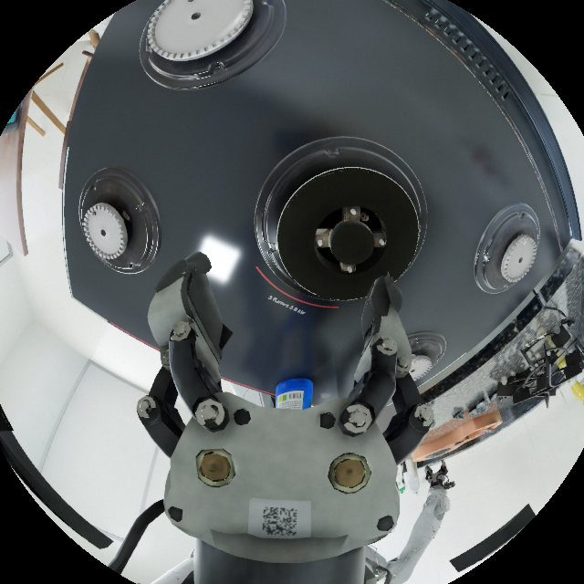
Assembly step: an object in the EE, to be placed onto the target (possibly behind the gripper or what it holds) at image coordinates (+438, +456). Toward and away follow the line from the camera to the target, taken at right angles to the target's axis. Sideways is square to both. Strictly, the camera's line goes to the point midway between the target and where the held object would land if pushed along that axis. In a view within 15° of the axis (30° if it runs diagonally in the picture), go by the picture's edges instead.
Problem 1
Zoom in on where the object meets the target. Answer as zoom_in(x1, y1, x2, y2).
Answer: zoom_in(380, 410, 480, 510)
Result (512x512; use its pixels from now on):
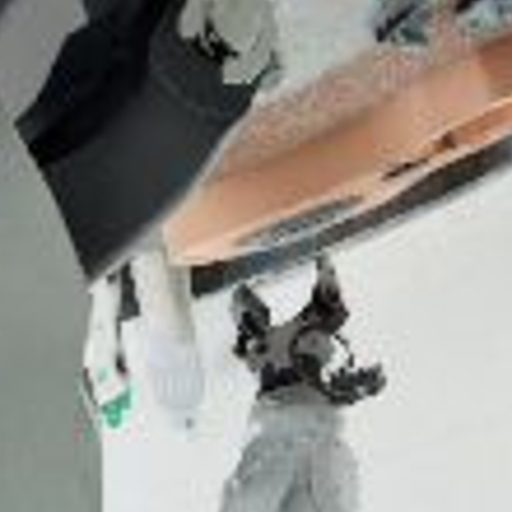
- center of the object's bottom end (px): (288, 271)
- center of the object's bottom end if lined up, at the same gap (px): (305, 265)
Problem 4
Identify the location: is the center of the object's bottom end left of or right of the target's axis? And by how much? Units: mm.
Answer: Hard to tell from this view: probably between 25.0 mm left and 7.0 mm left. A closer look or another angle would help.
